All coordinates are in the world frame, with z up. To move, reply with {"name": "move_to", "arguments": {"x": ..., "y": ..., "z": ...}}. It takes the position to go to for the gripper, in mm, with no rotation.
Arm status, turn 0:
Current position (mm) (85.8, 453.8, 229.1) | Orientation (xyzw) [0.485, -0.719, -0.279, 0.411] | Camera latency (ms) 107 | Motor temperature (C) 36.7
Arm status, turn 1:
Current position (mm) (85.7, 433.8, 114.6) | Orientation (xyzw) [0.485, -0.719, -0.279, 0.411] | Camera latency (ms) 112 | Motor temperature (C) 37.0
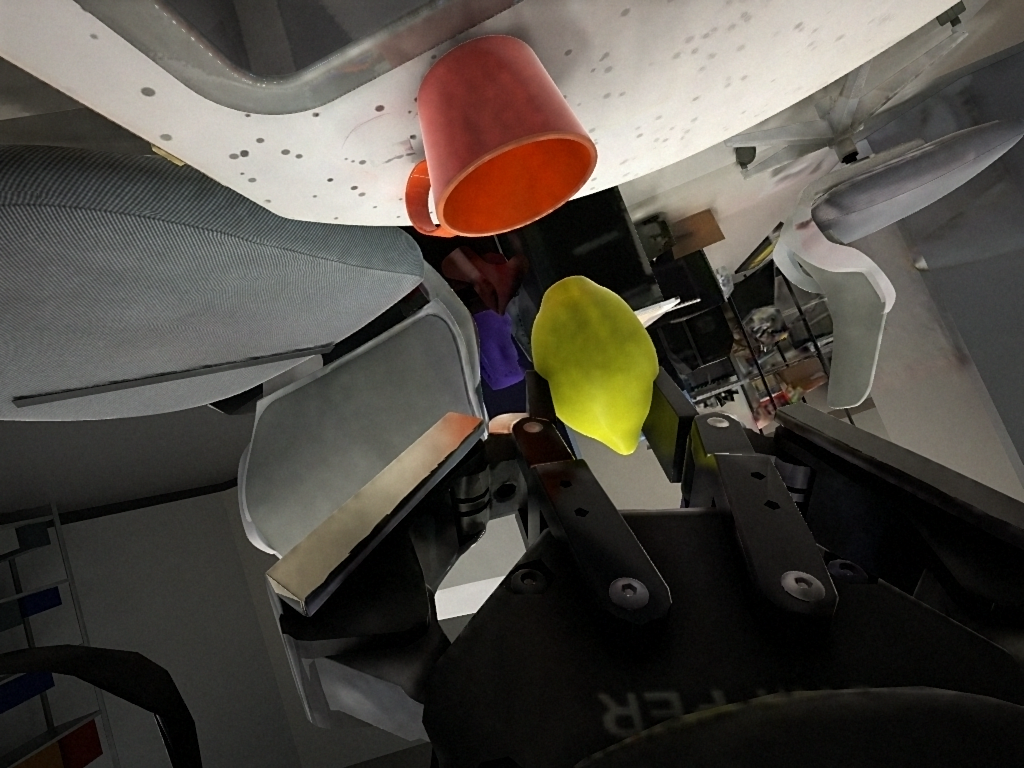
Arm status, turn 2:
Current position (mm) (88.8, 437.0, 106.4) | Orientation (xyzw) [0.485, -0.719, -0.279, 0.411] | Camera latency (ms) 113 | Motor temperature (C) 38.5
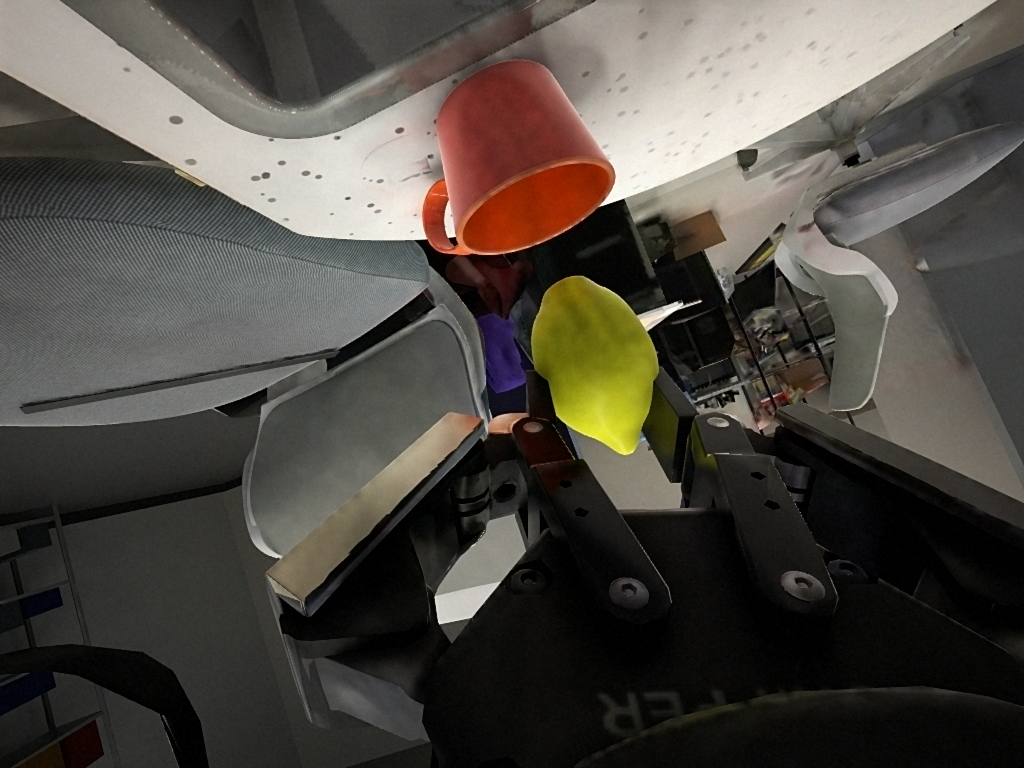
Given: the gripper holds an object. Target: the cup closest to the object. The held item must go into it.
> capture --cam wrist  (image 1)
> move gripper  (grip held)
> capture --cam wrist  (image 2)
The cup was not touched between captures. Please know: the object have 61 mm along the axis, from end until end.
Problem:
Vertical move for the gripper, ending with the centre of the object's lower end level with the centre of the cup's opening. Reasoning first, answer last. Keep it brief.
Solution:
Now at (88.8, 437.0, 106.4)
Move by (0.0, 0.0, -26.3)
x: 88.8 + 0.0 = 88.8
y: 437.0 + 0.0 = 437.0
z: 106.4 - 26.3 = 80.1
Answer: {"name": "move_to", "arguments": {"x": 88.8, "y": 437.0, "z": 80.1}}
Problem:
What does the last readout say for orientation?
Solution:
[0.485, -0.719, -0.279, 0.411]
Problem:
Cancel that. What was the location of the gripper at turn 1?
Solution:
(85.7, 433.8, 114.6)
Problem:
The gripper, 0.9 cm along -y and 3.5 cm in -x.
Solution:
{"name": "move_to", "arguments": {"x": 53.8, "y": 428.0, "z": 106.4}}
